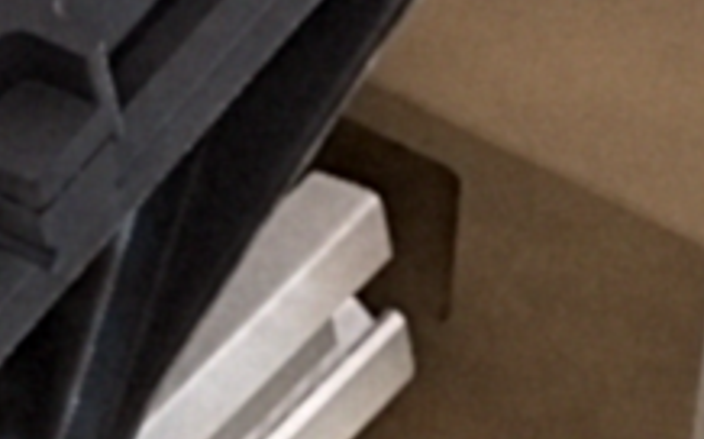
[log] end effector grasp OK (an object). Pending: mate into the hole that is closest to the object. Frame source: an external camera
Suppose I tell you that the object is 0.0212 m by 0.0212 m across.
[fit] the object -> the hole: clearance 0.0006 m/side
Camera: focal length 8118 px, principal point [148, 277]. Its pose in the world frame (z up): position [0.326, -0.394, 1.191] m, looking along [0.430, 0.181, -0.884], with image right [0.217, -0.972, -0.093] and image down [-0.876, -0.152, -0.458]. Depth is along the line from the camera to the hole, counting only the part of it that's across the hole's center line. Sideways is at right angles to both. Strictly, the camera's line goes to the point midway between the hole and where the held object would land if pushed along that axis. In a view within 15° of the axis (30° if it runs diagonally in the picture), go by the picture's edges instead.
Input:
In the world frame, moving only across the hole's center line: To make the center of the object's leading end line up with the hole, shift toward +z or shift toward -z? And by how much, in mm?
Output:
-z, 0.1 mm

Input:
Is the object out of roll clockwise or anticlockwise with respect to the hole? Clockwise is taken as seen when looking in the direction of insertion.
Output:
anticlockwise

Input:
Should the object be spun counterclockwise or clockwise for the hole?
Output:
Clockwise

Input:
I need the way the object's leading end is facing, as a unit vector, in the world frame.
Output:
[0.88, -0.40, -0.27]

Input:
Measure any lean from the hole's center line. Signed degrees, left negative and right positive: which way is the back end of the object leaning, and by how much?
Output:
-7°

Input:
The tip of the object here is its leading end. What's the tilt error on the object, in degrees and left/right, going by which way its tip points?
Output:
7° right

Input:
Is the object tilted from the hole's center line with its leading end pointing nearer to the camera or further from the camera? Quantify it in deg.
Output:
further, 2°
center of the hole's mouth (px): [345, 196]
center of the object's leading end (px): [300, 253]
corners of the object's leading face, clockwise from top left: [184, 126], [379, 194], [416, 380], [224, 310]
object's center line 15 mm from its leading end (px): [197, 355]
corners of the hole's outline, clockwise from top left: [239, 64], [462, 173], [449, 327], [232, 219]
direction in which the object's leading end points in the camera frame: [0.60, -0.59, 0.54]
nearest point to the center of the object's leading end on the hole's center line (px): [301, 254]
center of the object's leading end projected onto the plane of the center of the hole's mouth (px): [344, 195]
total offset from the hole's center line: 0.2 mm
